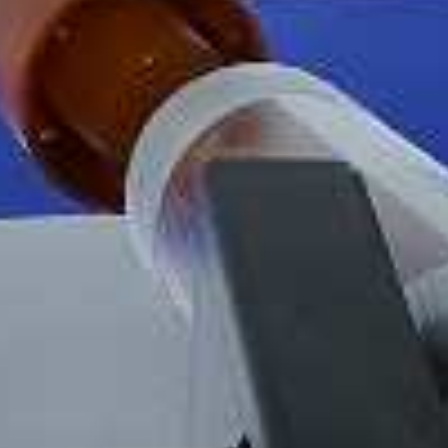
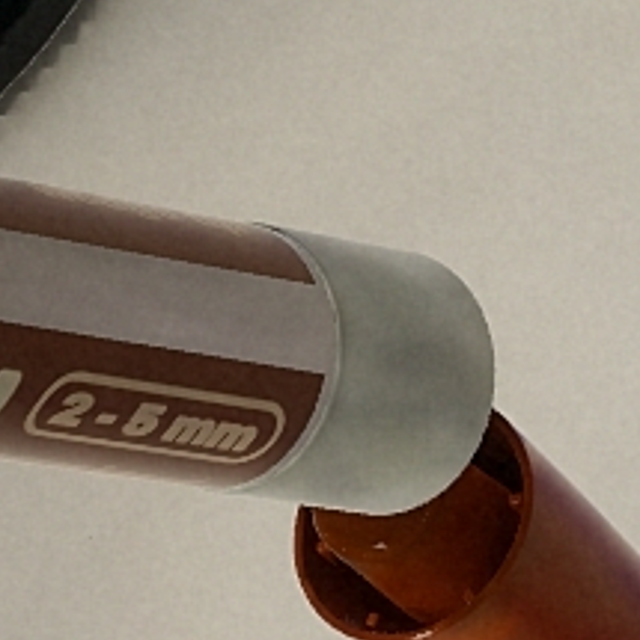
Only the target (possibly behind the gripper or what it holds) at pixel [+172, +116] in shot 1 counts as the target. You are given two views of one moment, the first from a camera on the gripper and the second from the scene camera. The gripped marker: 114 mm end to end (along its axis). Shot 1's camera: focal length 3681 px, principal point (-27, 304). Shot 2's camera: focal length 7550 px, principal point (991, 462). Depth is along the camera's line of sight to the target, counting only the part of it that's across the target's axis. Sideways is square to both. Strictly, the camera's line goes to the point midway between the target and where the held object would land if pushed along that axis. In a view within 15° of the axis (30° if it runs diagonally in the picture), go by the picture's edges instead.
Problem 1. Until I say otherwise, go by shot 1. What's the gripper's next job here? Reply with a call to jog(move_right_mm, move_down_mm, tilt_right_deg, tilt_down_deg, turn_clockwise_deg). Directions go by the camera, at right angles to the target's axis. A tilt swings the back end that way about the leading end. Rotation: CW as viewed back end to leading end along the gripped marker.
jog(-4.4, -4.4, 12, 12, 0)
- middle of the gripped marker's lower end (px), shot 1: (255, 193)
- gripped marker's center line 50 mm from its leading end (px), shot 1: (385, 324)
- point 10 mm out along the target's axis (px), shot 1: (223, 165)
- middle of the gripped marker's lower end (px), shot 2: (391, 383)
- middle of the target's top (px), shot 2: (372, 487)
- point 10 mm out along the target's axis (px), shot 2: (298, 431)
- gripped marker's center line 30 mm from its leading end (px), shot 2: (92, 333)
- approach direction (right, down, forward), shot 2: [0.41, 0.37, 0.83]
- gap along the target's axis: 4 mm
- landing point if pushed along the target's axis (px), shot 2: (423, 407)
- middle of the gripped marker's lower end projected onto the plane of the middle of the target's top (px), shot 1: (233, 172)
